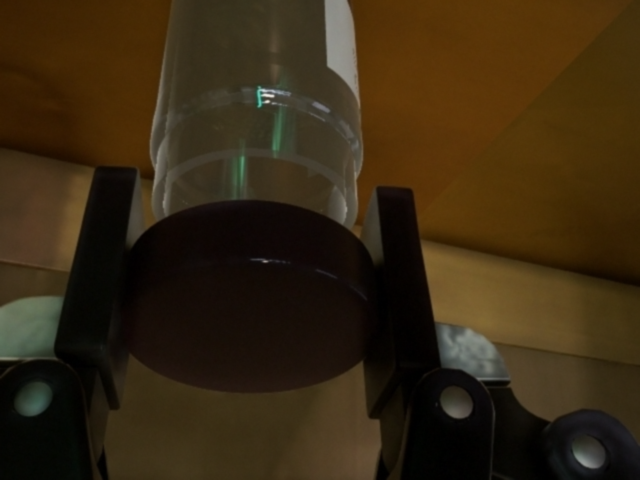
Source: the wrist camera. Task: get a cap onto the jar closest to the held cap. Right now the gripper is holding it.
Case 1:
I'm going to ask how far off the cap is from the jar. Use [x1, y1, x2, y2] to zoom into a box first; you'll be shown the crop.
[70, 130, 400, 460]
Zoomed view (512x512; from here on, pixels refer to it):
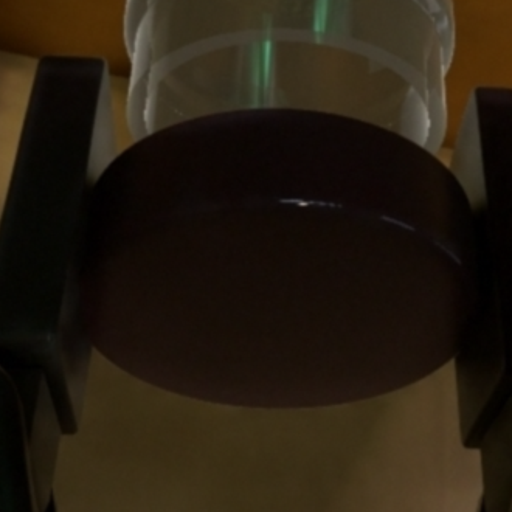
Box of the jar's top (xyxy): [125, 29, 443, 206]
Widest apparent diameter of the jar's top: 318 px
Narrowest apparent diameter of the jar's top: 176 px
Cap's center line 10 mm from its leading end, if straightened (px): [280, 312]
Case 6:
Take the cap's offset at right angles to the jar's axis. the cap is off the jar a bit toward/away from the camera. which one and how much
away, 1.8 mm
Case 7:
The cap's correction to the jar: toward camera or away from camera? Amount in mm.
Toward camera, 1.8 mm.
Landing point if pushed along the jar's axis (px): [286, 137]
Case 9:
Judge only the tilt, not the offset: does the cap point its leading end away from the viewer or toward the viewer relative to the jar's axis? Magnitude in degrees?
7 deg away
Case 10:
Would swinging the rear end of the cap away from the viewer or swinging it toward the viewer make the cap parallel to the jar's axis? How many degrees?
7 deg away
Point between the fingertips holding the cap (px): [289, 113]
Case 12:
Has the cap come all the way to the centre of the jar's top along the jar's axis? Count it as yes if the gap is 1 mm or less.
No
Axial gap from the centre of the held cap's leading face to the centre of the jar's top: 13.3 mm
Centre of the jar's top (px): [288, 129]
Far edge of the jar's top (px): [285, 207]
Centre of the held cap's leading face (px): [283, 233]
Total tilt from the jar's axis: 7 deg
